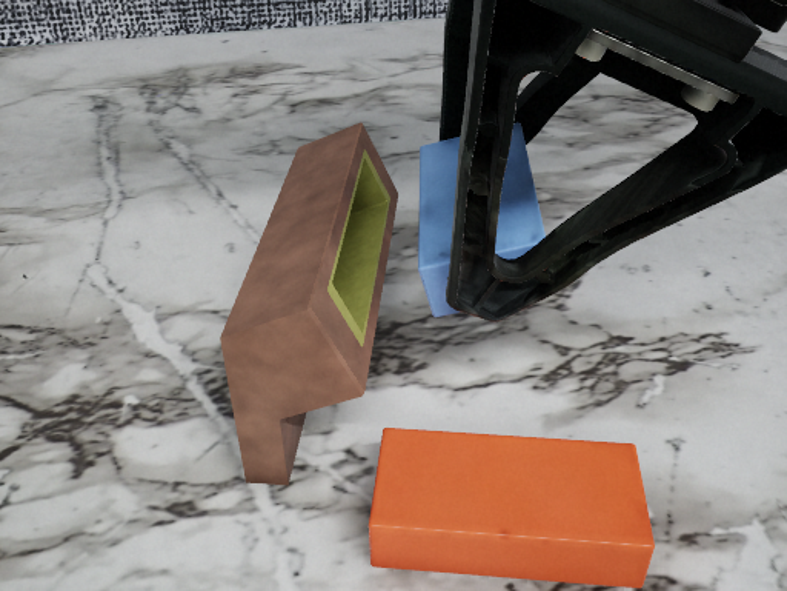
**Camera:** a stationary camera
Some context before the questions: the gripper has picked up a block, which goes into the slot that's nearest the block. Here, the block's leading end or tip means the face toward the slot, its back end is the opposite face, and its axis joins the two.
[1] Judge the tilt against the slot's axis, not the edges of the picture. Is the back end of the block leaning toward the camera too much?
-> No
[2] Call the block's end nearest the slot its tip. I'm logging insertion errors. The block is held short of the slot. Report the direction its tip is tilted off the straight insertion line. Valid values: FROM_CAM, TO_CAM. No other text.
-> TO_CAM
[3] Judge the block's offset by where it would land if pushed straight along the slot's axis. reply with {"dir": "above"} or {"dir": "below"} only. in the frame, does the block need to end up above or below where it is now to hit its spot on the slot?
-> {"dir": "above"}
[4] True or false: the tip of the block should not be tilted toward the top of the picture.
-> True
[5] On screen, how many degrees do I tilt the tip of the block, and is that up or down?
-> 6°, down
